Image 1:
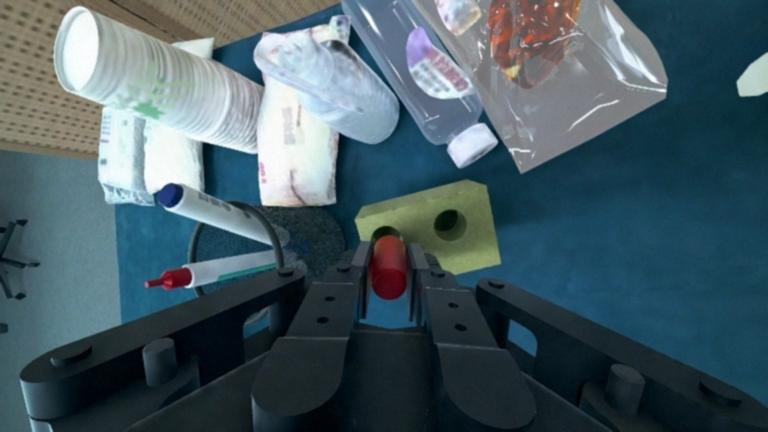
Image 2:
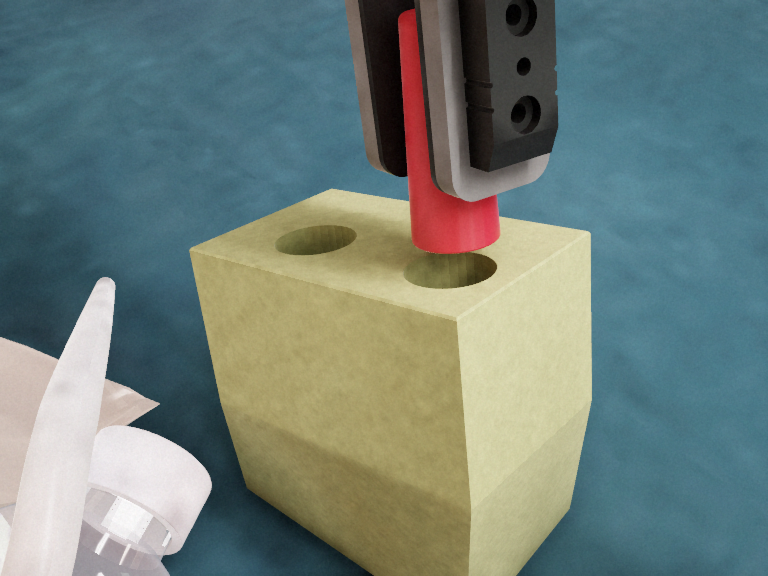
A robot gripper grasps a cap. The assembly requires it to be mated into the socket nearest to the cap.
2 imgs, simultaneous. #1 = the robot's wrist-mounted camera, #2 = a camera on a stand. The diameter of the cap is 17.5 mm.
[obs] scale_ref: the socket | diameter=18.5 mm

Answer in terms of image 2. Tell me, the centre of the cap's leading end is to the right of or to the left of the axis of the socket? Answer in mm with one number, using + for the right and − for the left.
1.7

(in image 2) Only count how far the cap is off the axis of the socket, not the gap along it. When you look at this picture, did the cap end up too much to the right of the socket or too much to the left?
right

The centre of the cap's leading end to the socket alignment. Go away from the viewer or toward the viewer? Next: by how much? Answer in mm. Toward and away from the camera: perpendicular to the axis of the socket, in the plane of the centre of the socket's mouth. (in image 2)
Toward, 3.6 mm

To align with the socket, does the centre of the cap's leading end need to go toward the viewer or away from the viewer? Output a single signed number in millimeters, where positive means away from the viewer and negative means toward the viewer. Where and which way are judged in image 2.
-3.6
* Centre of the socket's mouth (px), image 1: [386, 241]
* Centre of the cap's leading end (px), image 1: [389, 250]
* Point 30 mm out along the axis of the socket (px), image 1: [385, 260]
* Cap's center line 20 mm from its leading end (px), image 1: [389, 263]
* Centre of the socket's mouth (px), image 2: [449, 269]
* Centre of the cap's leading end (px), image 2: [456, 237]
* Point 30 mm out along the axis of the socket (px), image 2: [438, 118]
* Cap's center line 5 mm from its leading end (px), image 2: [454, 213]
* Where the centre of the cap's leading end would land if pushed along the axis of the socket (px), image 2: [457, 261]
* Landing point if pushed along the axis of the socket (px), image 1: [389, 247]
